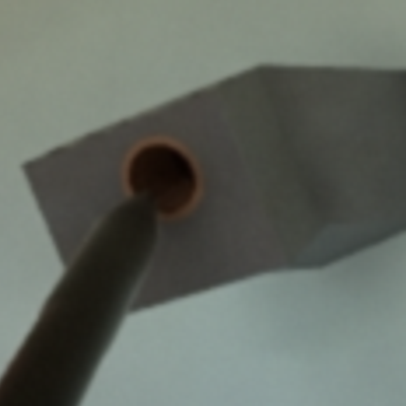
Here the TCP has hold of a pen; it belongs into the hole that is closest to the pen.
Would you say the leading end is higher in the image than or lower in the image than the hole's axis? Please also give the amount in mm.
3.2 mm lower
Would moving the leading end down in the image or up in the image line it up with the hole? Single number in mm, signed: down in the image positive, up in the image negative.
-3.2
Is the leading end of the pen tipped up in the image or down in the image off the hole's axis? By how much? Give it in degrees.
5 degrees up
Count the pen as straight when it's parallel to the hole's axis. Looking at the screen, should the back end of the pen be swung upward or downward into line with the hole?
upward
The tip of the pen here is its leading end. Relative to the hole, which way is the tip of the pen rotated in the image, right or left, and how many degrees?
Left, 11 degrees
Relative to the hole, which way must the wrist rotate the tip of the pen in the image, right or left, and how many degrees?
Right, 11 degrees
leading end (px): (147,199)
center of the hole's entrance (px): (161,179)
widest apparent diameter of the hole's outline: 74 px
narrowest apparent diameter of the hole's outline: 64 px
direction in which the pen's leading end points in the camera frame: [0.27, -0.30, 0.91]
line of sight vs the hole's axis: 27 degrees
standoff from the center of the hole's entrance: 2.8 mm
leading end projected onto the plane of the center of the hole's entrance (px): (153,195)
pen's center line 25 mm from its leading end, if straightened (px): (87,239)
